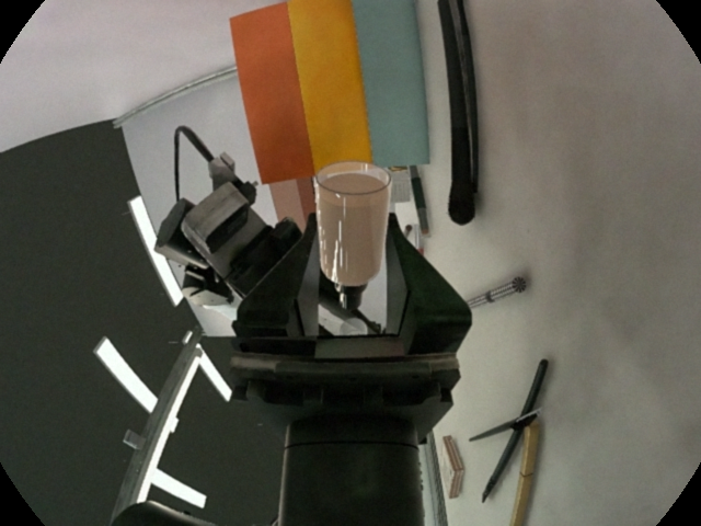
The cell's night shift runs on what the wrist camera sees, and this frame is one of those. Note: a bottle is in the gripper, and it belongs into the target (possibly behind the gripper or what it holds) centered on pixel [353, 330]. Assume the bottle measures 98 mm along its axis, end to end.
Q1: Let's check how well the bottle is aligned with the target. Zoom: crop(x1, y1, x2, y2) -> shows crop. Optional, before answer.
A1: crop(280, 220, 430, 370)
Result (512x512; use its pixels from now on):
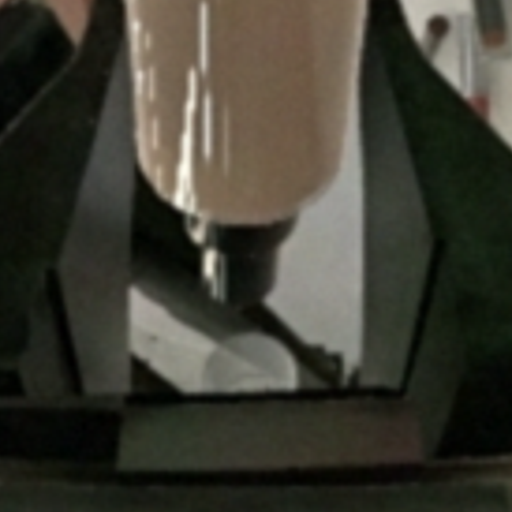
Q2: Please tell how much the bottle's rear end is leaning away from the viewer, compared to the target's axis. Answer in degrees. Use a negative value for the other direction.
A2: 11.2
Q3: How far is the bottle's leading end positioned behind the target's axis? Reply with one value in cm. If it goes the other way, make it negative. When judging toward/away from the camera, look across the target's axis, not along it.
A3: 1.02
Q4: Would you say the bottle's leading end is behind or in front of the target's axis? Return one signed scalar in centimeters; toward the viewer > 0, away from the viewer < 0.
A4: -1.02
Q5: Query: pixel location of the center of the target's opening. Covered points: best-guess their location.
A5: (249, 377)
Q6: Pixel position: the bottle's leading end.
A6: (239, 277)
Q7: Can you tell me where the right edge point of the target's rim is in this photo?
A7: (295, 369)
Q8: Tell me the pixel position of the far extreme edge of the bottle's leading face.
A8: (233, 247)
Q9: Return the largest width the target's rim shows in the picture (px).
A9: 91
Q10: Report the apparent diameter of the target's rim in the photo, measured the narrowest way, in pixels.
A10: 83
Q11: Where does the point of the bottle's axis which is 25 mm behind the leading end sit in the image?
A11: (241, 197)
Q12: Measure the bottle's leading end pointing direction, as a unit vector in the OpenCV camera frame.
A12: [-0.01, 0.71, 0.70]
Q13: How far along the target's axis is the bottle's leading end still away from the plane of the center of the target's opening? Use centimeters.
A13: Hard to tell from this far: about 2.60 to 4.90 cm. A closer look would settle it.
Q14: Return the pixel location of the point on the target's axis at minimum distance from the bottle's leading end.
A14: (240, 323)
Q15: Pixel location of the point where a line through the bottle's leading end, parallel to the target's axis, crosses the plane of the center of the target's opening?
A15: (249, 337)
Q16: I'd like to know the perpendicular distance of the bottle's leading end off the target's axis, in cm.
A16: 1.03
